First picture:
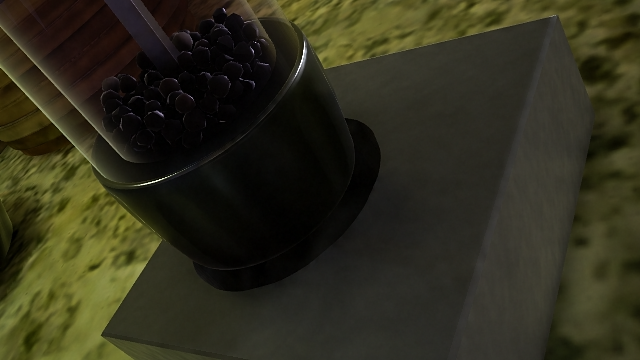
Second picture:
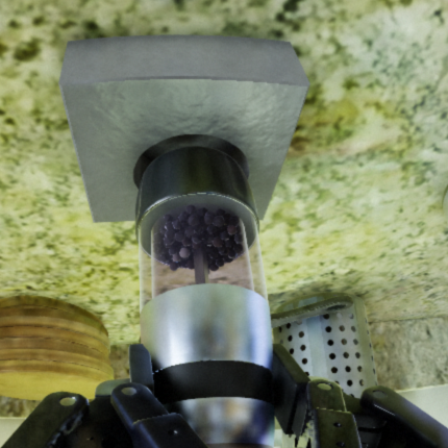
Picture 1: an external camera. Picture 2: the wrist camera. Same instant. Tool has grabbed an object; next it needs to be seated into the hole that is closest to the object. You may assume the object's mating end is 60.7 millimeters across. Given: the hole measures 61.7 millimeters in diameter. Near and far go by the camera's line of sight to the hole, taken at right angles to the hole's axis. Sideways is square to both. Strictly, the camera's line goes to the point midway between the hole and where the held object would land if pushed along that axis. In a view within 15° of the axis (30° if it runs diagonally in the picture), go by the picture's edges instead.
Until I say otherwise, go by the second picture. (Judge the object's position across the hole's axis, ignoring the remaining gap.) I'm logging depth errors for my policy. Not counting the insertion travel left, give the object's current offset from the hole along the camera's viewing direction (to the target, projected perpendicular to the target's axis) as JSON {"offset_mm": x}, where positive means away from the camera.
{"offset_mm": 2.6}
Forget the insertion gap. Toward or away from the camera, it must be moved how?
Toward the camera
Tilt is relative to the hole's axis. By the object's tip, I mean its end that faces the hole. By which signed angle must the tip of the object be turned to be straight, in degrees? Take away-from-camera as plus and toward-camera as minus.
-5°
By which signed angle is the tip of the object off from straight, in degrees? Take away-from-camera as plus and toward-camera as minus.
+5°
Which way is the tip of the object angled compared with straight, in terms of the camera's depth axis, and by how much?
Away from the camera, 5°
